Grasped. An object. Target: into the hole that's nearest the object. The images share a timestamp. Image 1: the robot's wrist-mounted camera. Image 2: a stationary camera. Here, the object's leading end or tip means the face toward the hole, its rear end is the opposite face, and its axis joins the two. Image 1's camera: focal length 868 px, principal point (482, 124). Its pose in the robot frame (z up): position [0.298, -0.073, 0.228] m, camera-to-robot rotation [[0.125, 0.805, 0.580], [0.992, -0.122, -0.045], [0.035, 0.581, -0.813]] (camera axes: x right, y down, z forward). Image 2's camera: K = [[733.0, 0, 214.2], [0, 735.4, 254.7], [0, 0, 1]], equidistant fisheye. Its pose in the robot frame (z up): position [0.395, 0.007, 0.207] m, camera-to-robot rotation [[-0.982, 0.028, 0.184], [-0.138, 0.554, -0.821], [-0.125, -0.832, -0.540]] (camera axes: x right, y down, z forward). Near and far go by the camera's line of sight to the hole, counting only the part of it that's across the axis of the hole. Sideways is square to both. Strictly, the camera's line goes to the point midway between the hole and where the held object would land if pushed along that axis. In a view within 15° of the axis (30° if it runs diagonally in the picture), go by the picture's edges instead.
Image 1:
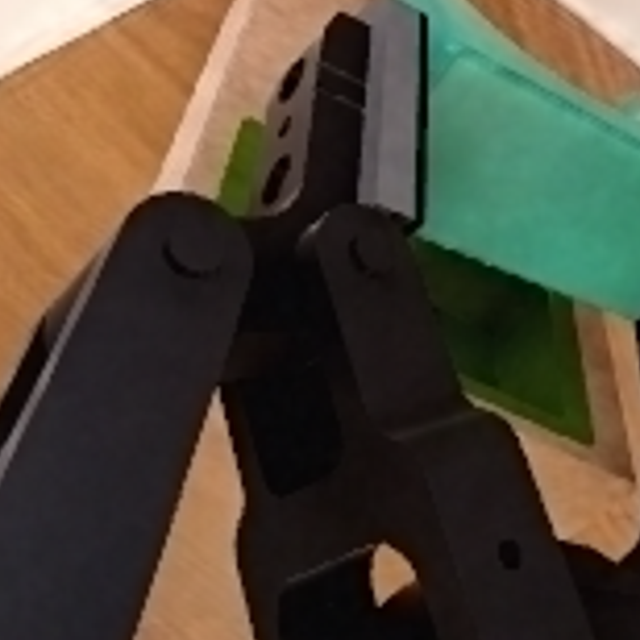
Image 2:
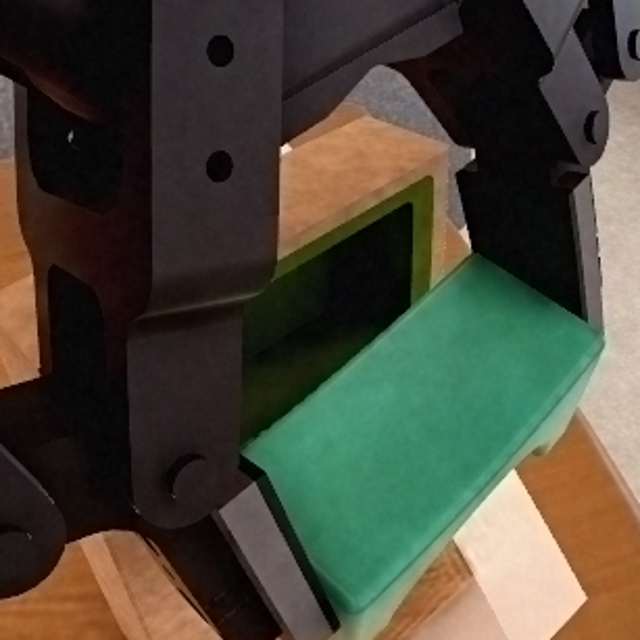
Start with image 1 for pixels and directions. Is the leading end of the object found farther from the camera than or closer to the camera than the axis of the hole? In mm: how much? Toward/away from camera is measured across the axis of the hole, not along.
Farther, 4.1 mm

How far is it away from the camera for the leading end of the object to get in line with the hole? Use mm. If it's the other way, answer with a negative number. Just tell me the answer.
-4.1

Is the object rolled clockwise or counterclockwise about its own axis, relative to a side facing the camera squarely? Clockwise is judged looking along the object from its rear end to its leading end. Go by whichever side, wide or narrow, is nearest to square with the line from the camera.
Counterclockwise

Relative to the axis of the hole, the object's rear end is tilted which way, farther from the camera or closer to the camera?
Farther

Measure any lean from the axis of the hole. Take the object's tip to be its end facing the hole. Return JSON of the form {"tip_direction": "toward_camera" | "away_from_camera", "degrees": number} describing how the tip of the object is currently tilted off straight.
{"tip_direction": "toward_camera", "degrees": 8}

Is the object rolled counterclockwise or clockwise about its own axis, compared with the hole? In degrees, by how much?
Counterclockwise, 9°
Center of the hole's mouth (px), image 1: (419, 280)
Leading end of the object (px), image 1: (478, 217)
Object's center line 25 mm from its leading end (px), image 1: (568, 102)
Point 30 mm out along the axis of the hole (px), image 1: (530, 169)
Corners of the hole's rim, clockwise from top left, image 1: (274, 142), (547, 286), (565, 421), (240, 272)
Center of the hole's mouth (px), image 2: (301, 339)
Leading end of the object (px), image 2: (354, 399)
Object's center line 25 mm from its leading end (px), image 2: (467, 490)
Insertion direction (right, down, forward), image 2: [-0.60, -0.37, 0.71]
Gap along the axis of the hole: 14.8 mm
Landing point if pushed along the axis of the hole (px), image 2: (296, 359)
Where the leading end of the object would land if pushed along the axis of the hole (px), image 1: (427, 268)

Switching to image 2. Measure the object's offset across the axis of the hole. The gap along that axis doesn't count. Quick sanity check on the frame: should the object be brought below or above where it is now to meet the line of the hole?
Above

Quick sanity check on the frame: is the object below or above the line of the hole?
Below
